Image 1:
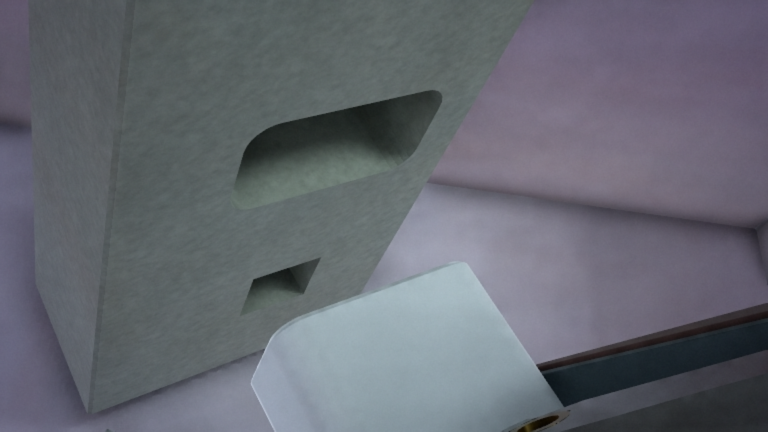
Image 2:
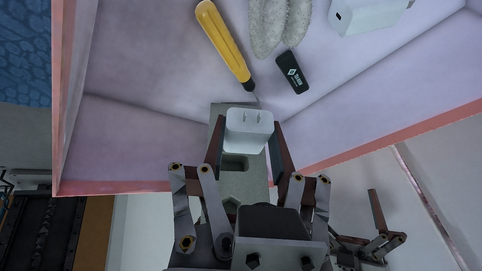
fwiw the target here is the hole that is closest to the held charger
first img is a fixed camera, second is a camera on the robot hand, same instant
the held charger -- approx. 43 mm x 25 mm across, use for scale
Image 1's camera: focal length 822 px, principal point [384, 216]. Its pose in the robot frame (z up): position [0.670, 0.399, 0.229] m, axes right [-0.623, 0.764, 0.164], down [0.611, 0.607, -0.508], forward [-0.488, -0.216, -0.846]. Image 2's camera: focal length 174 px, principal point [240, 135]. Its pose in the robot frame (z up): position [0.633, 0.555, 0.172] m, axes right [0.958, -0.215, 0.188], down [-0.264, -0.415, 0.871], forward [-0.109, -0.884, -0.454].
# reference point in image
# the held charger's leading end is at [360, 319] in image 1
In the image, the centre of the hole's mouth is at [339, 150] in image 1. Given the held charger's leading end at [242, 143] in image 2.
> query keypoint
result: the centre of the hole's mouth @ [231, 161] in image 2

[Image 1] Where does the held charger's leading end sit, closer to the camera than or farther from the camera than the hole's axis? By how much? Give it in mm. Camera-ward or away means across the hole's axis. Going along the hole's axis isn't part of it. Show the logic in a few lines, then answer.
Image 1: leading end at [360, 319], hole at [339, 150]
Image 2: leading end at [242, 143], hole at [231, 161]
Let g be the gap along the axis, d the offset away from image 1's camera, and s the offset to the right in image 1
s ≈ -12.9 mm
In image 1 it looks 28.5 mm out along the axis: 0.88 g + 0.47 d + 0.02 s = 28.5
In image 2 it looks 6.0 mm across the axis (right is positive): -0.72 d - 0.7 s = 6.0
Solving: g = 30.4 mm, d = 4.2 mm
So: Farther, 4.2 mm
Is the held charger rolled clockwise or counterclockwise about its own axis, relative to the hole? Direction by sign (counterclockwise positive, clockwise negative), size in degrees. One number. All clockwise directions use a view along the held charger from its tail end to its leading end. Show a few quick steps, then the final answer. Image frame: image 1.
Across its leading end, its midline runs from [256, 358] to [448, 285]
Matched to the hole, that would run from [255, 360] to [450, 284]
So it's rolled about 2° clockwise
So: -2
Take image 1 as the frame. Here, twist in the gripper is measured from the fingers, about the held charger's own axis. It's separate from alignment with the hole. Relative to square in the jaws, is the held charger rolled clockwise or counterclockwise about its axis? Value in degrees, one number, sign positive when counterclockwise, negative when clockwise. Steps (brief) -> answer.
Across its leading end, its midline runs from [256, 358] to [448, 285]
Square in the fingers, that would run from [257, 356] to [447, 288]
So it's rolled about 2° counterclockwise
So: 2
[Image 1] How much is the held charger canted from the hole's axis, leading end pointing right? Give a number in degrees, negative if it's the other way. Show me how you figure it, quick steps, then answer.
Leading end at [360, 319]
20 mm back along its center line: [415, 413]
If it were straight, that would be at [414, 414]
The difference has a component of 1.9 px right
At about 5.73 px/mm, that's 1.9 / 5.73 = 0.3 mm
Its tail end leans asin(0.3 / 20) = 1° that way, so its leading end points left
So: -1
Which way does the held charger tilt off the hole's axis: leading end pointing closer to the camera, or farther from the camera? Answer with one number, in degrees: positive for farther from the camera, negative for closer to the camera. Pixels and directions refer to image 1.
1
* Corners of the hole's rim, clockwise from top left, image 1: [250, 130], [451, 85], [407, 165], [225, 215]
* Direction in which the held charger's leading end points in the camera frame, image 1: [-0.50, -0.77, 0.39]
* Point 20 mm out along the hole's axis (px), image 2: [233, 155]
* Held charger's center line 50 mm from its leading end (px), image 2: [250, 120]
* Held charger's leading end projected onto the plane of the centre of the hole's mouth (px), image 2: [238, 154]
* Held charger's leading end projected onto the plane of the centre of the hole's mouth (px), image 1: [287, 191]
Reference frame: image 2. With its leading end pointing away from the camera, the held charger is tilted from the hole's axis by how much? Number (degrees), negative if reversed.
1
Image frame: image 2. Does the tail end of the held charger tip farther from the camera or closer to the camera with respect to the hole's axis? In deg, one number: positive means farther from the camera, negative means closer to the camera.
-1
